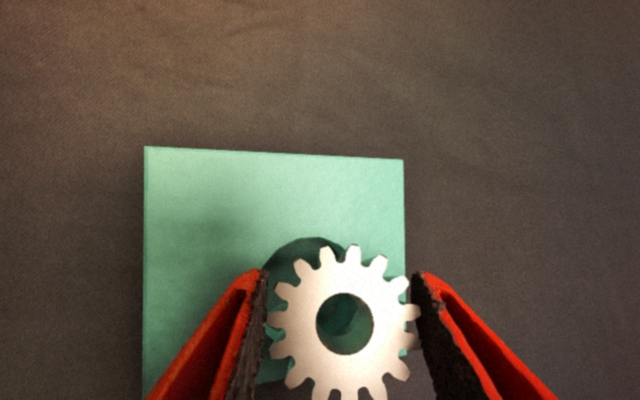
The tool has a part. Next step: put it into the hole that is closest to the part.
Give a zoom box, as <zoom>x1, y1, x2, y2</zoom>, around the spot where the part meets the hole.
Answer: <zoom>160, 130, 430, 400</zoom>
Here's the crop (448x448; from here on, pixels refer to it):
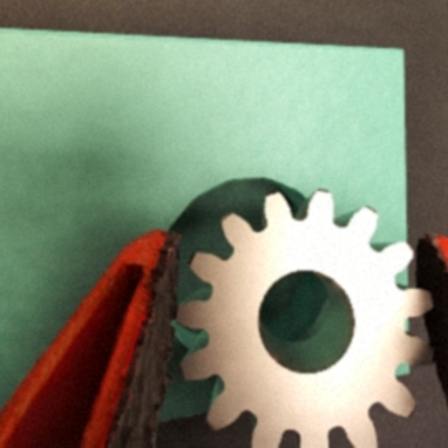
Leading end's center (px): (293, 303)
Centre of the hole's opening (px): (250, 270)
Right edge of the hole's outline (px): (333, 262)
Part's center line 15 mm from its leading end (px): (300, 312)
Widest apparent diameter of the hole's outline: 191 px
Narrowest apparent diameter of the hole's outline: 172 px
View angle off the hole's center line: 23°
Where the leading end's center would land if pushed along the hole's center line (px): (270, 284)
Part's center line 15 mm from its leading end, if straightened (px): (324, 329)

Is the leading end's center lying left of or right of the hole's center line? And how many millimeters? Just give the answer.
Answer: Right, 5 mm

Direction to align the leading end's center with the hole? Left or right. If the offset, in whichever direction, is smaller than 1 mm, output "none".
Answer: Left

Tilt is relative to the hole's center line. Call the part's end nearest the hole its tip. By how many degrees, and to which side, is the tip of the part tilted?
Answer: 17° to the right

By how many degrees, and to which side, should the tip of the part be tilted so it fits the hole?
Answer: 17° to the left

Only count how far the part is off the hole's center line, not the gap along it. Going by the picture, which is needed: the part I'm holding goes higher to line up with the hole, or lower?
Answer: higher

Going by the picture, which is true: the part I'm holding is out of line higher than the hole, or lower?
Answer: lower

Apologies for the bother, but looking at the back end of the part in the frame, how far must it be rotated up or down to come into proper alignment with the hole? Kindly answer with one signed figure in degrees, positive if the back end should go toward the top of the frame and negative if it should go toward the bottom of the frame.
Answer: -13°

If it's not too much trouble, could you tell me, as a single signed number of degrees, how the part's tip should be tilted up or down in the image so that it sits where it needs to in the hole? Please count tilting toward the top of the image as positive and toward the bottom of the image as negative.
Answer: +13°
